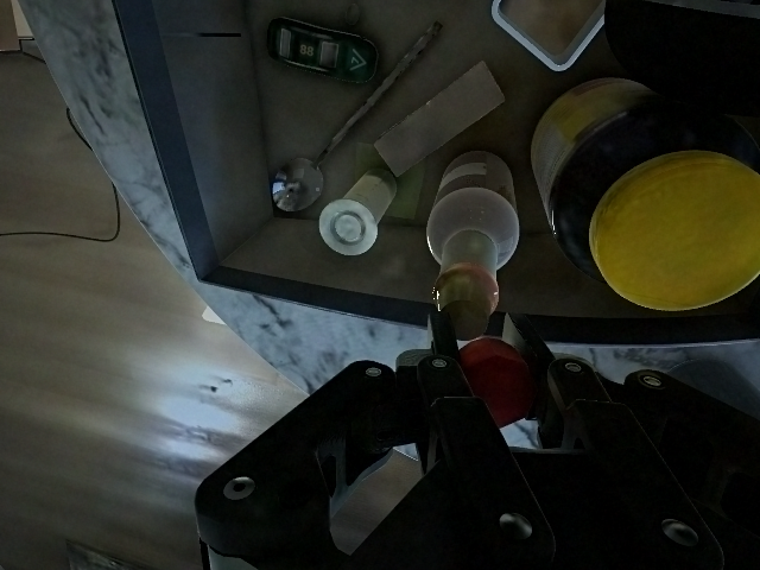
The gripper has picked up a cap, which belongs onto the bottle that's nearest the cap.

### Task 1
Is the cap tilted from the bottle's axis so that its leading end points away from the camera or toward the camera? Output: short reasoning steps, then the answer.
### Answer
Leading end at [486, 371]
10 mm back along its center line: [493, 385]
If it were straight, that would be at [486, 392]
The difference has a component of 6.3 px toward the camera
At about 2.51 px/mm, that's 6.3 / 2.51 = 2.5 mm
Its back end leans asin(2.5 / 10) = 14° that way, so its leading end points away from the camera
Answer: Away
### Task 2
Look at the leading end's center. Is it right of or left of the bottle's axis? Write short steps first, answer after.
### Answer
Leading end at [486, 371], bottle at [462, 321]
Gap along the axis ≈ 22.8 mm
Pushed straight on, it lands at [487, 331]
Its miss has a component of 24.9 px right
Scale that way ≈ 2.77 px/mm
Offset = 24.9 / 2.77 = 9.0 mm
Answer: Right
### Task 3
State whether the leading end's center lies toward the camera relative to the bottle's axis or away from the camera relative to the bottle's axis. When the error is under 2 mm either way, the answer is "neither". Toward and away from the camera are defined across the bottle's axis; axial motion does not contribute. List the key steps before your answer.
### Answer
Leading end at [486, 371], bottle at [462, 321]
Gap along the axis ≈ 22.8 mm
Pushed straight on, it lands at [487, 331]
Its miss has a component of 9.0 px away from the camera
Scale that way ≈ 2.26 px/mm
Offset = 9.0 / 2.26 = 4.0 mm
Answer: Away
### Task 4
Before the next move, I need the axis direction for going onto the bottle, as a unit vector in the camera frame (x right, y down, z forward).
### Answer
[0.21, -0.48, 0.85]
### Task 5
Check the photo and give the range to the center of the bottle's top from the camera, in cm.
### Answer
16.9 cm
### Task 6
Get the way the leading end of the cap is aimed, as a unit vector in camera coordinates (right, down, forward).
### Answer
[0.02, -0.24, 0.97]
